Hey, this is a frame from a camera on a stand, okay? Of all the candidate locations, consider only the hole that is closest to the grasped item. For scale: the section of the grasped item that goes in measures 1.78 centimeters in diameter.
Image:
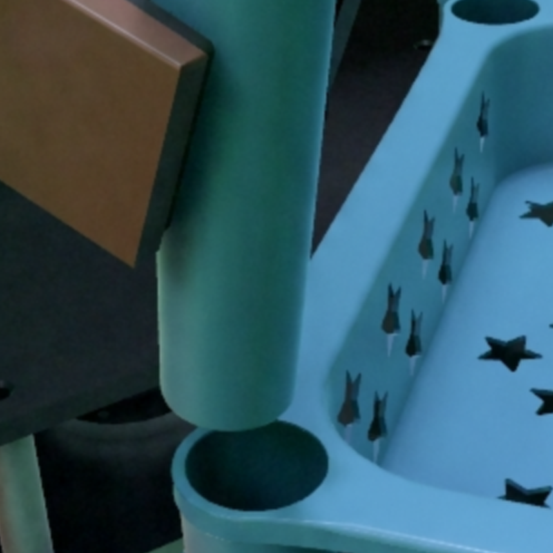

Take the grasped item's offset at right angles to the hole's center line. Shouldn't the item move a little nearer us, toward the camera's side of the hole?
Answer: No

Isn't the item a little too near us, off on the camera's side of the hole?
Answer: Yes

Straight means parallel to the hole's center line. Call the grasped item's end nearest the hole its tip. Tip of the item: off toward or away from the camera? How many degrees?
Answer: Away, 4°

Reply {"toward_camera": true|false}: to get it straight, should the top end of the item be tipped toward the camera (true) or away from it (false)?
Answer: {"toward_camera": false}

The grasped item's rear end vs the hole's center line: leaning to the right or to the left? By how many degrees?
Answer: right, 5°
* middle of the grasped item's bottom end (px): (228, 391)
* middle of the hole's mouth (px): (256, 461)
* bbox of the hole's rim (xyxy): [184, 417, 327, 509]
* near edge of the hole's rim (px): (259, 510)
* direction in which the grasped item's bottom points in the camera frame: [-0.01, 0.77, 0.64]
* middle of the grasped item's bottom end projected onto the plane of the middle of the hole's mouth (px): (233, 466)
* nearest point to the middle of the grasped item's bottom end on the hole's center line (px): (252, 386)
